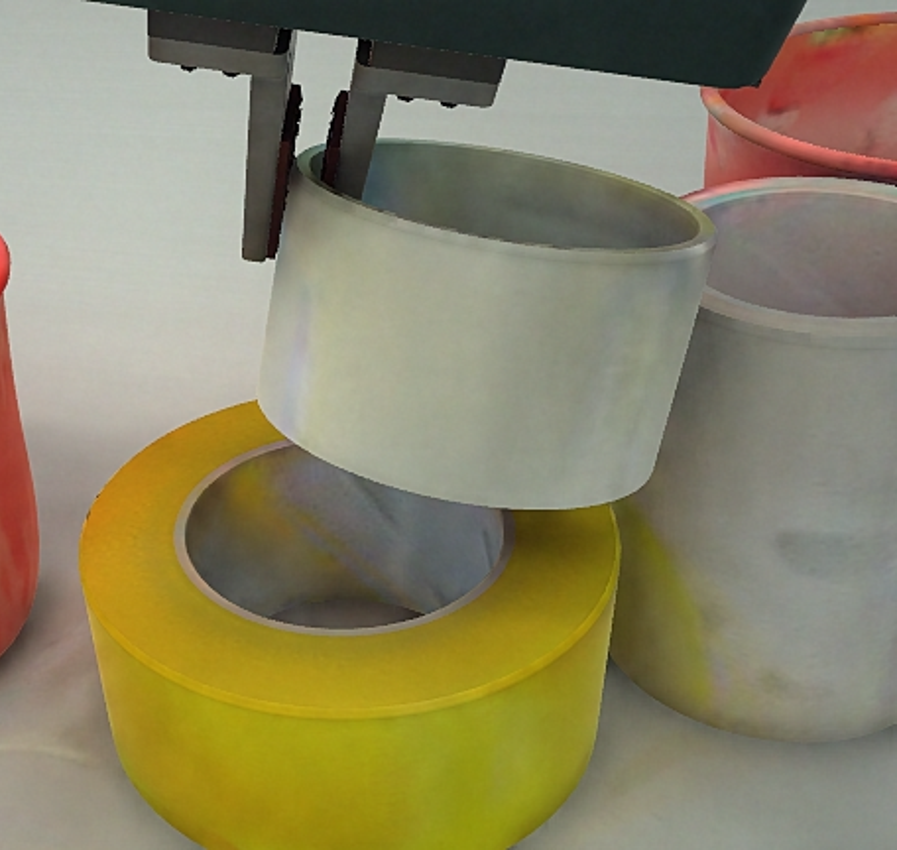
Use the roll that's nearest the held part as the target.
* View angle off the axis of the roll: 53°
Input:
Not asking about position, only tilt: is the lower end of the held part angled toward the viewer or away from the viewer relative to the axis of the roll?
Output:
Toward
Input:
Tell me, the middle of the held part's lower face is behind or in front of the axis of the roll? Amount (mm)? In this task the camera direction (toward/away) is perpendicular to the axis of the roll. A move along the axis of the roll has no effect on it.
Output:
In front, 10.5 mm
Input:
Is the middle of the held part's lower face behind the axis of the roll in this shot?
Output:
No
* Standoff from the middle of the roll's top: 38.3 mm
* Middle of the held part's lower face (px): [451, 418]
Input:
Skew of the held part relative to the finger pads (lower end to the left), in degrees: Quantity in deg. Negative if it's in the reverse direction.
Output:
0
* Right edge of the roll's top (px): [619, 524]
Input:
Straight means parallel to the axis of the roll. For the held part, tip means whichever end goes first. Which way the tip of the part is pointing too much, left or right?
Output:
It points too much to the left.
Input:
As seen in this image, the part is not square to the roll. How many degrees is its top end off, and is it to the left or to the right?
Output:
11 degrees, to the right
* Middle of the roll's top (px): [341, 524]
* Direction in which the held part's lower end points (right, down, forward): [-0.11, 0.91, 0.40]
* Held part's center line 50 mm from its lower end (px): [496, 207]
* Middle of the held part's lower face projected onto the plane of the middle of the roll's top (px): [449, 550]
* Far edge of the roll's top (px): [347, 386]
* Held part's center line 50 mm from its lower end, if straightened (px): [454, 219]
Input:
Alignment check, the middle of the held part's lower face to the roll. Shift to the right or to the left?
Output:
Left
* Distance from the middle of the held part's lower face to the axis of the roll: 28.4 mm
